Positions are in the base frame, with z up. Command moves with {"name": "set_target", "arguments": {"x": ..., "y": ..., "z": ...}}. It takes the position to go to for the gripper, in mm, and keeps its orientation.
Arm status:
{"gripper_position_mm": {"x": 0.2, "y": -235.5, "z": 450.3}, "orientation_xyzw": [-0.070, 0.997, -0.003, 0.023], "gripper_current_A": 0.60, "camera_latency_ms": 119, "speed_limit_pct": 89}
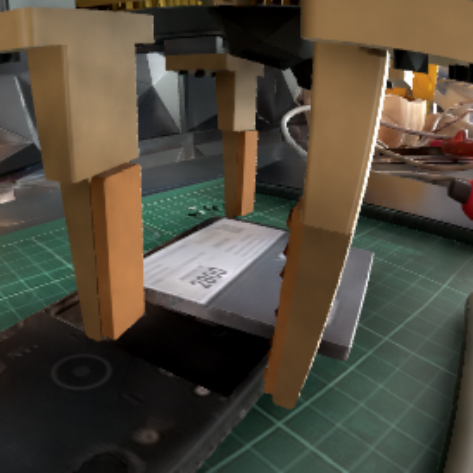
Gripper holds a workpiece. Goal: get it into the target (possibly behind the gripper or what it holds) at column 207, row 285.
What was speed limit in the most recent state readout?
89%

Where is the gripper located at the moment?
{"x": 0.2, "y": -235.5, "z": 450.3}

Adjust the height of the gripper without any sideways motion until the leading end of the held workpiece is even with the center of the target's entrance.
{"name": "set_target", "arguments": {"x": 0.2, "y": -235.5, "z": 443.8}}
